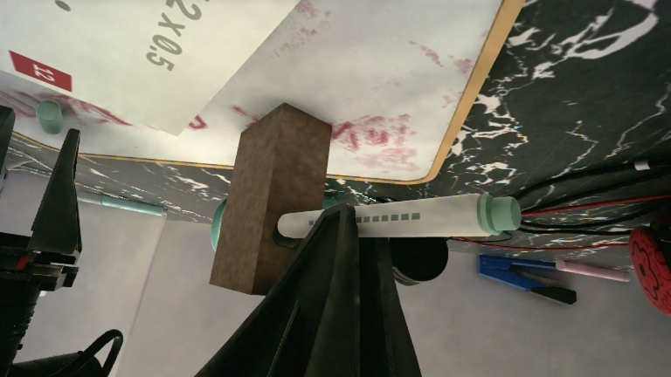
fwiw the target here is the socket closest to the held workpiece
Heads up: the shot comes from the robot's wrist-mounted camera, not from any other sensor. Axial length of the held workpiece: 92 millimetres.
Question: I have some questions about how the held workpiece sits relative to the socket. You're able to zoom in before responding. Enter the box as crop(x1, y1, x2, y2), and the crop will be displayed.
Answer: crop(240, 170, 340, 270)
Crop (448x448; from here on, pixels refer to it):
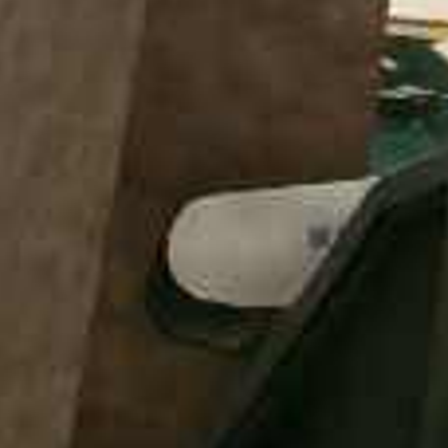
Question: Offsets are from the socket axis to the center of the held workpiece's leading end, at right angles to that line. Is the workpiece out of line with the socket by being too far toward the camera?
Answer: Yes
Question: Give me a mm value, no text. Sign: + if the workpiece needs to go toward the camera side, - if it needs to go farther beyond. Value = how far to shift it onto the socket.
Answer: -3
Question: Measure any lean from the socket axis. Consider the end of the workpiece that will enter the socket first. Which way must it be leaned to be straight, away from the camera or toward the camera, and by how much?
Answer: Away from the camera, 4.0°
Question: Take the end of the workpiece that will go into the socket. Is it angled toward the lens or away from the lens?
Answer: Toward the lens
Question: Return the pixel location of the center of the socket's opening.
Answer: [212, 290]
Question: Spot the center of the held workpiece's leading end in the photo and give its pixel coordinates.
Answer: [218, 251]
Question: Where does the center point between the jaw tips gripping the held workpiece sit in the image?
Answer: [428, 217]
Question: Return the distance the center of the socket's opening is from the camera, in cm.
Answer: 14.6 cm
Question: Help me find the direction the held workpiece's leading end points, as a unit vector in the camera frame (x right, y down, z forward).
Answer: [-0.69, 0.12, 0.71]
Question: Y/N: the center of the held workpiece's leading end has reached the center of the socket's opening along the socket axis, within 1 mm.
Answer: no
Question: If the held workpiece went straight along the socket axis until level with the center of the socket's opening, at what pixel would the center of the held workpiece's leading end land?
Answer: [188, 255]
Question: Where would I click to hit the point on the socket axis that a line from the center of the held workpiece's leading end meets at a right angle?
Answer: [242, 288]
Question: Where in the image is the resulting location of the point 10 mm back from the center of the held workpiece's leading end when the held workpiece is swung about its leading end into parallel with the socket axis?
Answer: [273, 246]
